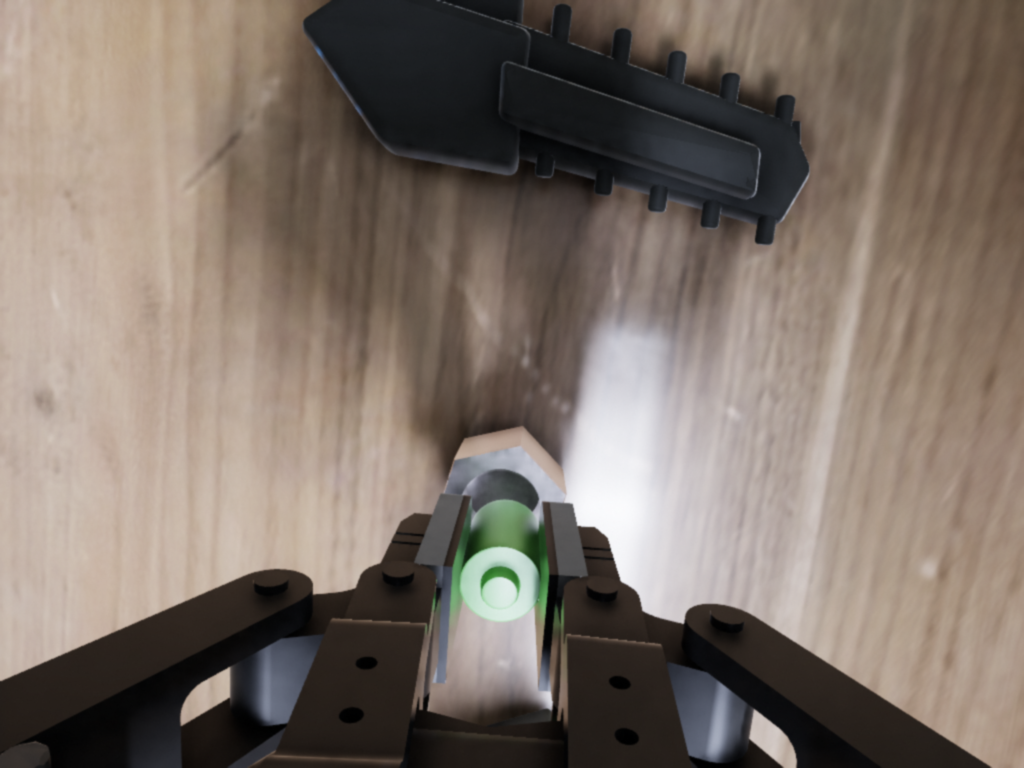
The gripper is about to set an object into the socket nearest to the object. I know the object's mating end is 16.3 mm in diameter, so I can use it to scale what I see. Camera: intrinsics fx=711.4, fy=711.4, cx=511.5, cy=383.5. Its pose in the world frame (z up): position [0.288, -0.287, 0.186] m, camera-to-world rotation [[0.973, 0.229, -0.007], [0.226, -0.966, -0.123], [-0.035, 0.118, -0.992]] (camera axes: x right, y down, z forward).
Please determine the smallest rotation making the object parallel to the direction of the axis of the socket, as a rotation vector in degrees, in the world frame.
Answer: [-6, -2, 0]
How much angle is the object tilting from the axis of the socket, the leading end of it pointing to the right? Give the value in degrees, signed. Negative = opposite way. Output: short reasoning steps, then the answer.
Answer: Leading end at [505, 532]
20 mm back along its center line: [501, 573]
If it were straight, that would be at [500, 564]
The difference has a component of 2.0 px to the right
At about 4.96 px/mm, that's 2.0 / 4.96 = 0.4 mm
Its tail end leans asin(0.4 / 20) = 1° that way, so its leading end points to the left
So: -1
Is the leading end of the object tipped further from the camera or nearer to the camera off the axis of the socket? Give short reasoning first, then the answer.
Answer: If it were straight, the object would be seen about 19° from end-on
It's seen about 24° from end-on
Its tail end leans 24 - 19 = 5° further from the camera, so its leading end points nearer to the camera
So: Nearer
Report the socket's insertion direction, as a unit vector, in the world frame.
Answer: [0.00, 0.00, -1.00]
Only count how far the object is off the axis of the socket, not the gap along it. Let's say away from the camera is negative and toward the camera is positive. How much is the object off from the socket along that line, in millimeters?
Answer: -4.1 mm
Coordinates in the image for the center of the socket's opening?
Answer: [500, 508]
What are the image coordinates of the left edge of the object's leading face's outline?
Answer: [470, 526]
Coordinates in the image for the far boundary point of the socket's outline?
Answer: [494, 547]
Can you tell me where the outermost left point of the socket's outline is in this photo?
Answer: [460, 502]
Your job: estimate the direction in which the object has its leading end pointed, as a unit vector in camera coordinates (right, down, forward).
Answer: [0.03, -0.22, 0.98]
